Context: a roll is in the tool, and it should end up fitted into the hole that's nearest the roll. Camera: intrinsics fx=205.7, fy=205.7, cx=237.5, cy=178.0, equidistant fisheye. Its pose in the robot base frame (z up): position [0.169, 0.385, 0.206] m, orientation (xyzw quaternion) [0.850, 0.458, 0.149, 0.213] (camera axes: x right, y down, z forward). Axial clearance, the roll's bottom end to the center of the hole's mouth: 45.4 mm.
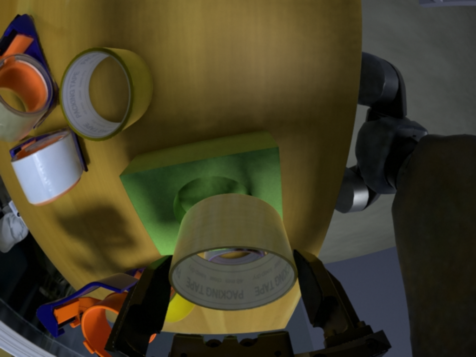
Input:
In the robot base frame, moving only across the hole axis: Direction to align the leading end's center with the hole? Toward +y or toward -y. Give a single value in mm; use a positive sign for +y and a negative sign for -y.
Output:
-20.4

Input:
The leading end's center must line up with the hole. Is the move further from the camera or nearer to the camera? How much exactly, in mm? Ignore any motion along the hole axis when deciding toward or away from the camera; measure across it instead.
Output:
13.8 mm further

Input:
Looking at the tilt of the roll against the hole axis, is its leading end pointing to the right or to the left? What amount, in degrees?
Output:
1° right

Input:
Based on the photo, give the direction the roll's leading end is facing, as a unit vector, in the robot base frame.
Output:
[0.01, 0.02, -1.00]

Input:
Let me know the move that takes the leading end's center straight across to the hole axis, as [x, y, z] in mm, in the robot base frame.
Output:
[2.4, -20.4, 0.0]

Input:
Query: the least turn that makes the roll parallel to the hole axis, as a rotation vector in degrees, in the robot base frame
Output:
[-1, 1, 0]
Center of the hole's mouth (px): (214,212)
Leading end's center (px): (232,236)
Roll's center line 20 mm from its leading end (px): (232,256)
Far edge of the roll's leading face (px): (230,266)
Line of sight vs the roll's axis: 46°
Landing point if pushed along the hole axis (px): (230,201)
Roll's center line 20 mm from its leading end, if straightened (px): (233,256)
